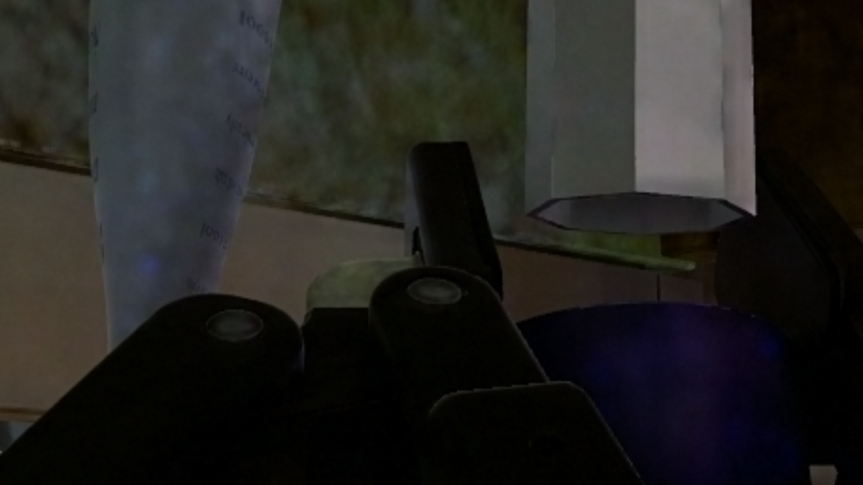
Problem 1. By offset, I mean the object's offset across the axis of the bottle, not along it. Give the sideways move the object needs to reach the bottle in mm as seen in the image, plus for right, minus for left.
+1.3 mm
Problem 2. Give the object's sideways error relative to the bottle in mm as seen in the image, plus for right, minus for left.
-1.3 mm
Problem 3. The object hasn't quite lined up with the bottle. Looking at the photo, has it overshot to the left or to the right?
It has overshot to the left.
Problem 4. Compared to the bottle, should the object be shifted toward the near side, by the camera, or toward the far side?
Toward the near side, 10.7 mm.
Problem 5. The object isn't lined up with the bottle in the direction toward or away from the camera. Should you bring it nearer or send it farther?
Nearer
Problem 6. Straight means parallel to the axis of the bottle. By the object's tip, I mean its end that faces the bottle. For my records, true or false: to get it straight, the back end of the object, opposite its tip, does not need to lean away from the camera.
False
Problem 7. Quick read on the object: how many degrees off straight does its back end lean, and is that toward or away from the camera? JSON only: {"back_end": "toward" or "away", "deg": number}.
{"back_end": "toward", "deg": 14}
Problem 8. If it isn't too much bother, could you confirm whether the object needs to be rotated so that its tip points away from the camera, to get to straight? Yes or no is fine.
No
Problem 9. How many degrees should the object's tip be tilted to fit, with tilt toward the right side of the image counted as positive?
5°
